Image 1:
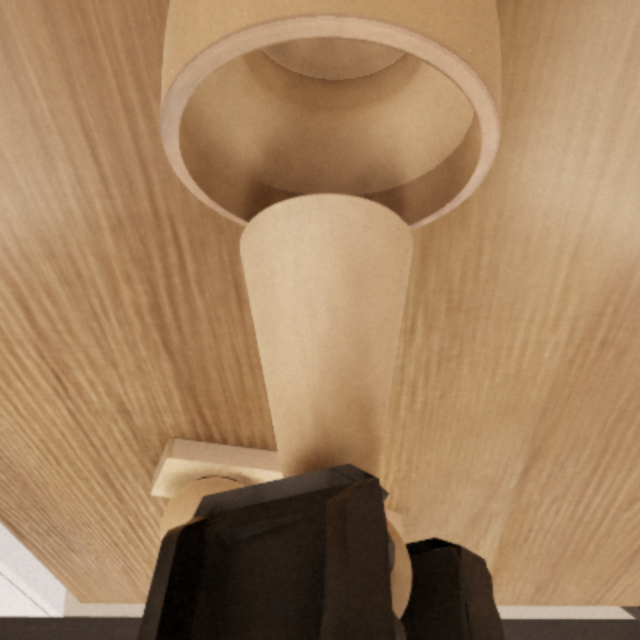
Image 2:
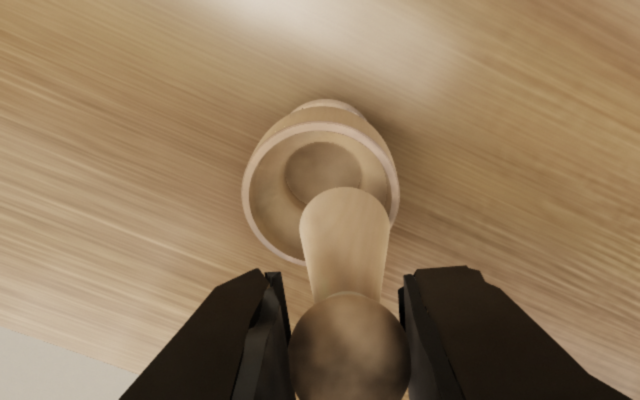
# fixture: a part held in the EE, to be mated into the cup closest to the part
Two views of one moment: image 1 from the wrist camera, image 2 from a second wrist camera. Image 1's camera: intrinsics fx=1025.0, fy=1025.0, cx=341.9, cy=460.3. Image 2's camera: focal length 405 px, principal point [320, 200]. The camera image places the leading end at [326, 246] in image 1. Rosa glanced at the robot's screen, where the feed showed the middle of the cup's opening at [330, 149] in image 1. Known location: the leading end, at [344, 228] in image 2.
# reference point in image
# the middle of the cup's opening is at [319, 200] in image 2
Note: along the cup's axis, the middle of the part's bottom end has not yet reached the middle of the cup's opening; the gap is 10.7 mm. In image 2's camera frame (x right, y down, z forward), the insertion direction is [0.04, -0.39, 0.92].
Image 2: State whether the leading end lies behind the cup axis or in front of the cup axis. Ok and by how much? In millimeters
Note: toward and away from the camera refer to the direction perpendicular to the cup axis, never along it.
4 mm behind
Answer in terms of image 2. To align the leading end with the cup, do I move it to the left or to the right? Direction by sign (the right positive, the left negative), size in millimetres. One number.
-7
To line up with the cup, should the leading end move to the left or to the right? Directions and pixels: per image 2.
Left
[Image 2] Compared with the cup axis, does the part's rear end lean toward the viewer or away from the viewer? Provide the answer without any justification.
Toward
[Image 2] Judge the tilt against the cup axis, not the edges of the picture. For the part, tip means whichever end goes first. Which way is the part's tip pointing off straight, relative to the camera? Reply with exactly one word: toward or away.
away
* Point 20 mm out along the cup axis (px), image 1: [328, 271]
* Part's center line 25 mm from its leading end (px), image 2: [346, 277]
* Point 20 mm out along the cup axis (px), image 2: [316, 231]
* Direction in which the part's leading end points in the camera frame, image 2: [0.04, -0.36, 0.93]
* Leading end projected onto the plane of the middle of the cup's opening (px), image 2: [343, 212]
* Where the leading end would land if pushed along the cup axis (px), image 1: [327, 185]
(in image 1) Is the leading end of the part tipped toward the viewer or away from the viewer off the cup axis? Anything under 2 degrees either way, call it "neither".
neither
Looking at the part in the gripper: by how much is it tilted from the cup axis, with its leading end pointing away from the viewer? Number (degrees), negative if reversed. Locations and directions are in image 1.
1
